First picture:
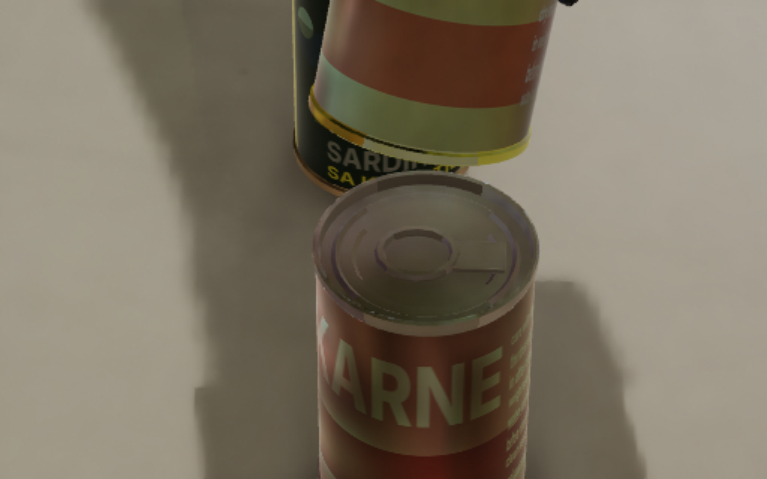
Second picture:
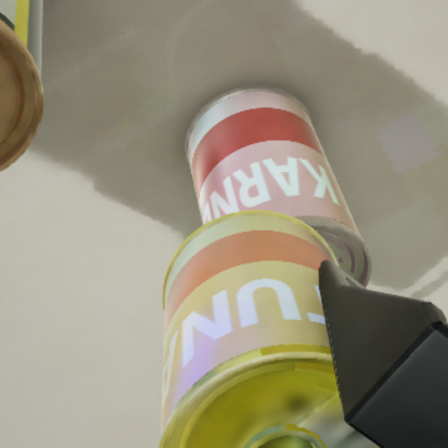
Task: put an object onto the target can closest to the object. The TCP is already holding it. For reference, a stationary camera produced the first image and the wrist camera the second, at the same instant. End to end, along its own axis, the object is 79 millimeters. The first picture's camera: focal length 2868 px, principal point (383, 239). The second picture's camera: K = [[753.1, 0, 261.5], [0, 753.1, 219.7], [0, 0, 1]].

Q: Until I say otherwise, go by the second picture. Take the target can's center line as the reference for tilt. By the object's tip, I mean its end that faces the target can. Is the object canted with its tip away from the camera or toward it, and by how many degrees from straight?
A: Tip away from the camera, 21.3°

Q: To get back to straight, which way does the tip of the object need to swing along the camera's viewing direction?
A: Toward the camera

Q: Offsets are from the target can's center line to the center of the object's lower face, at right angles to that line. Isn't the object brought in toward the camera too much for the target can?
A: Yes

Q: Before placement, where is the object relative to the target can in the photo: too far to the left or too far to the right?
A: It's too far to the left.
